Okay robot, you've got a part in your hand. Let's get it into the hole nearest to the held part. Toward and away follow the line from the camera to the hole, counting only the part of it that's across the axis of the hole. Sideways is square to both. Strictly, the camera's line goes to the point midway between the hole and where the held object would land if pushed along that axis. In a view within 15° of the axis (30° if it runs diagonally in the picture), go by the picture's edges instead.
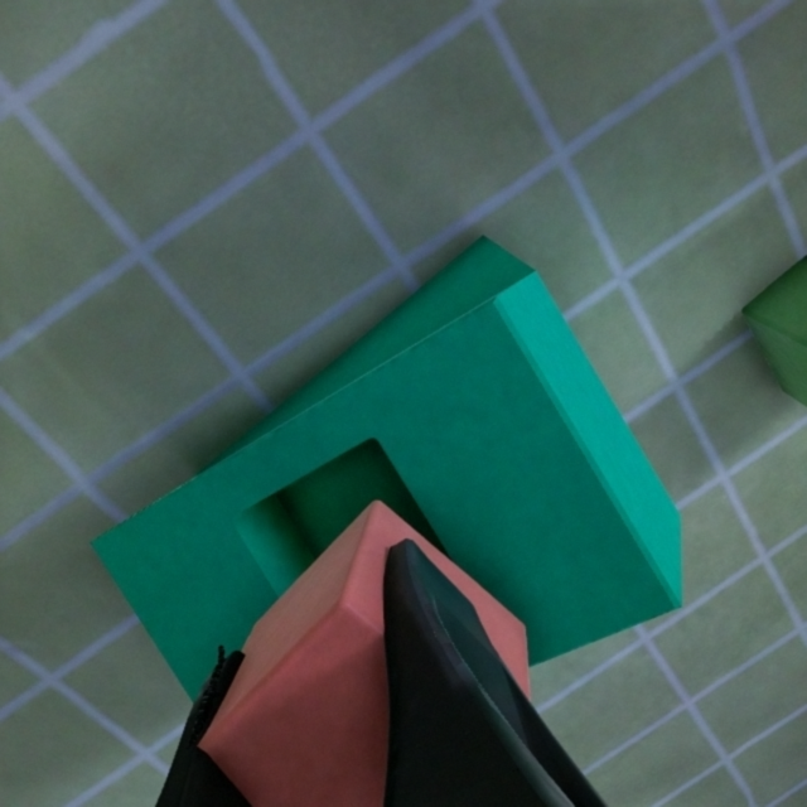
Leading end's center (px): (387, 627)
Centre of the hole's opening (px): (350, 562)
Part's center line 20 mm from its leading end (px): (373, 697)
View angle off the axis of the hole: 33°
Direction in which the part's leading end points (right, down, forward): [0.09, -0.27, 0.96]
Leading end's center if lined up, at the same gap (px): (330, 584)
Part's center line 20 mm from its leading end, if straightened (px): (346, 692)
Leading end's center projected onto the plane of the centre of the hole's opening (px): (403, 602)
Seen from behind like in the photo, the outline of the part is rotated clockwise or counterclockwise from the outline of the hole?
counterclockwise
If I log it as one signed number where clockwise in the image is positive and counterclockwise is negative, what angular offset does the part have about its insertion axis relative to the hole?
-15°
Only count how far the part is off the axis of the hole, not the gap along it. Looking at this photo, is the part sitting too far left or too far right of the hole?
It's sitting too far right.
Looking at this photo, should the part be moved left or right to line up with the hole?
It should be moved left.
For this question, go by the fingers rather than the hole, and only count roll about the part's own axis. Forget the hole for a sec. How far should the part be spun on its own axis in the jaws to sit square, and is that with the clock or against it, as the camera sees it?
12 degrees with the clock
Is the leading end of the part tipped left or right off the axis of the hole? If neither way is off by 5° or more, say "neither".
Left
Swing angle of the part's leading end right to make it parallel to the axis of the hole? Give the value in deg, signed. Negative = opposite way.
11
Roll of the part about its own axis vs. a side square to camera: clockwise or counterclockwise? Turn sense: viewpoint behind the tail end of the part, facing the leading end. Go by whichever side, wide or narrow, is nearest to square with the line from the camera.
Clockwise
